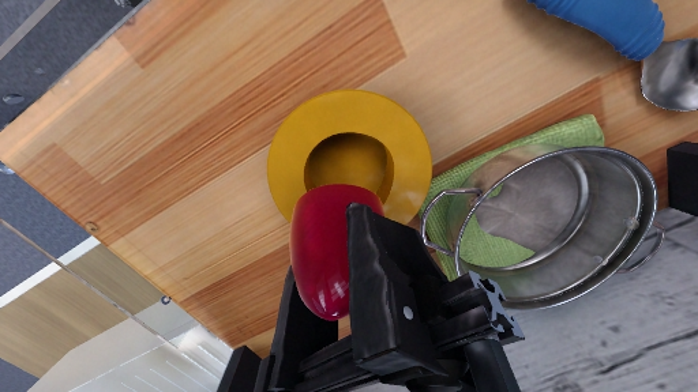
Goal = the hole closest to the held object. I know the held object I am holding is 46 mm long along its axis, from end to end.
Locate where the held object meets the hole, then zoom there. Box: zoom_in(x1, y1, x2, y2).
zoom_in(180, 62, 510, 392)
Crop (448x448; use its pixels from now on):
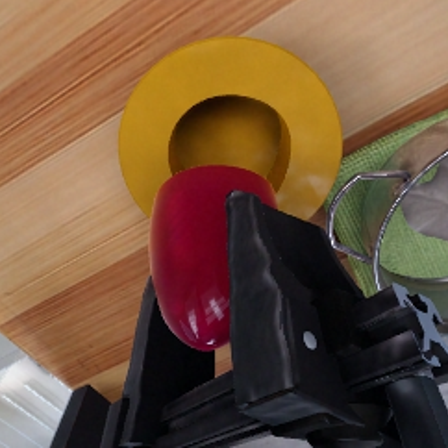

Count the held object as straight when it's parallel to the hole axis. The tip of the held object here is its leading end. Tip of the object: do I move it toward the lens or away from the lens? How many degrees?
Away from the lens, 21°

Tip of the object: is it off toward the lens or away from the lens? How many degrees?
Toward the lens, 21°

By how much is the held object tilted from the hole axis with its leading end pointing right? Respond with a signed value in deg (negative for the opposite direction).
0

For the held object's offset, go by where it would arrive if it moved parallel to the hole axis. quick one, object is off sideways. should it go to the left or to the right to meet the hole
to the right

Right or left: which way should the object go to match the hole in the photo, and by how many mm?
Right, 5.7 mm

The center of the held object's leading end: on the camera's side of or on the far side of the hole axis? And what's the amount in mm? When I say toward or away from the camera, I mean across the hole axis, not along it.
far side, 15.6 mm
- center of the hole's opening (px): [231, 158]
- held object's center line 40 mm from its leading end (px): [219, 331]
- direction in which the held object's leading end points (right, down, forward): [-0.05, -0.69, 0.72]
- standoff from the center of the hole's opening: 7.5 mm
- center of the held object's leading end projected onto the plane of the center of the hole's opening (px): [216, 200]
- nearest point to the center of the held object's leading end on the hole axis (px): [232, 166]
